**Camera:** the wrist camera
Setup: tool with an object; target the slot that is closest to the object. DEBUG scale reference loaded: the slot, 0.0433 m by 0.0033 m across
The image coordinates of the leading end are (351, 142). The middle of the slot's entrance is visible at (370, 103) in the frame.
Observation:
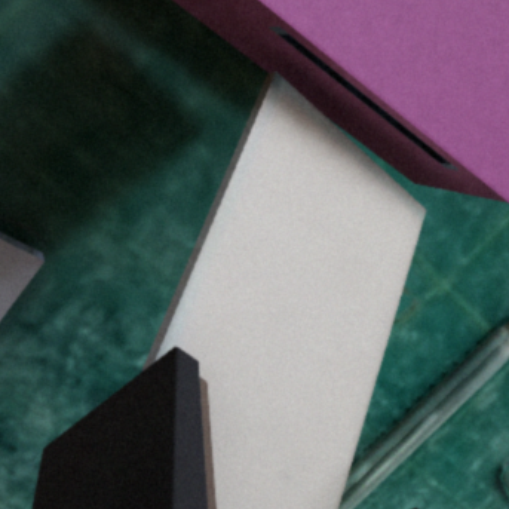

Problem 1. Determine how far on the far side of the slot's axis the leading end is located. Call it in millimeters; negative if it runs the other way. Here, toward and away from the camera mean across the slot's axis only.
11.3

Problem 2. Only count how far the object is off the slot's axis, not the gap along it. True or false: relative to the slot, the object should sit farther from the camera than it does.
False

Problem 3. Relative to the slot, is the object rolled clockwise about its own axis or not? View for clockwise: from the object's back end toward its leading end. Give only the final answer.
no

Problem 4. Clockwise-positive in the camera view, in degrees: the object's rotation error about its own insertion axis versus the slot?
-3°

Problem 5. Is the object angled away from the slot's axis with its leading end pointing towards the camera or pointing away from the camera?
away

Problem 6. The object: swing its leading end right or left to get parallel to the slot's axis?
right

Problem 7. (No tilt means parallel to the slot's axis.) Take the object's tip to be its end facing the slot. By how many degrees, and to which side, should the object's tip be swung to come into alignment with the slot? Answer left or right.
7 degrees, right
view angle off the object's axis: 57°
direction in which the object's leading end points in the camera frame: [0.35, -0.79, 0.50]
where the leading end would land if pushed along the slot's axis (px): (363, 119)
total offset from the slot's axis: 11.3 mm
